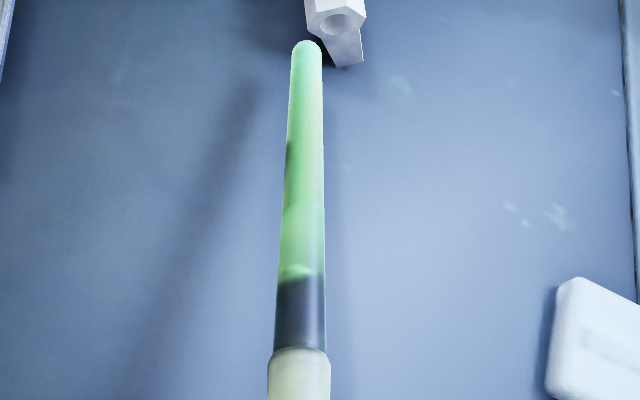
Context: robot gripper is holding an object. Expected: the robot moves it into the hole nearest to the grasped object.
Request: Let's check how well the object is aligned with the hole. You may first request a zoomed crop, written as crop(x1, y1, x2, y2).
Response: crop(200, 0, 370, 170)
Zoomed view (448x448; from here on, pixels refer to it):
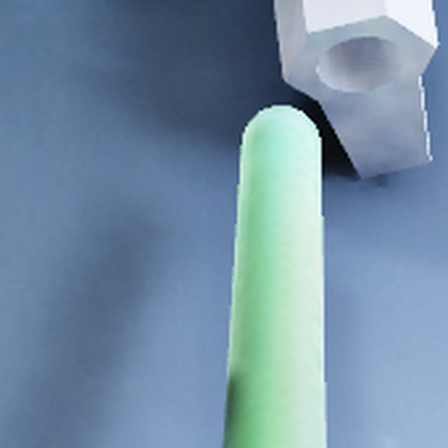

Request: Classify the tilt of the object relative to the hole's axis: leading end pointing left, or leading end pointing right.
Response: right

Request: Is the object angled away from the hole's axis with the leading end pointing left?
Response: no

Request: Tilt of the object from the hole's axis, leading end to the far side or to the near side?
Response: far side

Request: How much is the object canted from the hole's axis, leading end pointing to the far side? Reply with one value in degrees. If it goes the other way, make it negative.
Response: 17

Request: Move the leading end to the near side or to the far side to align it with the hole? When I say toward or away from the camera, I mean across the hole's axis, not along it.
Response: far side

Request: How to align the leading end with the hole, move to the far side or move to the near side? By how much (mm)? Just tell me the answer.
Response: far side, 1 mm

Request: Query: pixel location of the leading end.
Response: (281, 129)

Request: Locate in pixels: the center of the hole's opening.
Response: (360, 65)

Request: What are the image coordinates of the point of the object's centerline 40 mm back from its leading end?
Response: (274, 414)

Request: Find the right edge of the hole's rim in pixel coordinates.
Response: (405, 58)

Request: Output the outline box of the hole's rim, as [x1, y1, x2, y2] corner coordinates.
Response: [316, 36, 404, 91]

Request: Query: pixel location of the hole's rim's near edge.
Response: (358, 36)

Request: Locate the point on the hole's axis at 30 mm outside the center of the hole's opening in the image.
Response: (397, 314)

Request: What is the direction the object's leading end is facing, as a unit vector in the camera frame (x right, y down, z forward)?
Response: [0.00, -0.77, 0.64]

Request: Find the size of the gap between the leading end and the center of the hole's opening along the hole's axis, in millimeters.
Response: 8 mm

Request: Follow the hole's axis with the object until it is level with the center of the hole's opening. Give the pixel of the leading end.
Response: (274, 69)

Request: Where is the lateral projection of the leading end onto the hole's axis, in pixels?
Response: (369, 124)

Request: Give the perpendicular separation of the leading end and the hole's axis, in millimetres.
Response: 9 mm
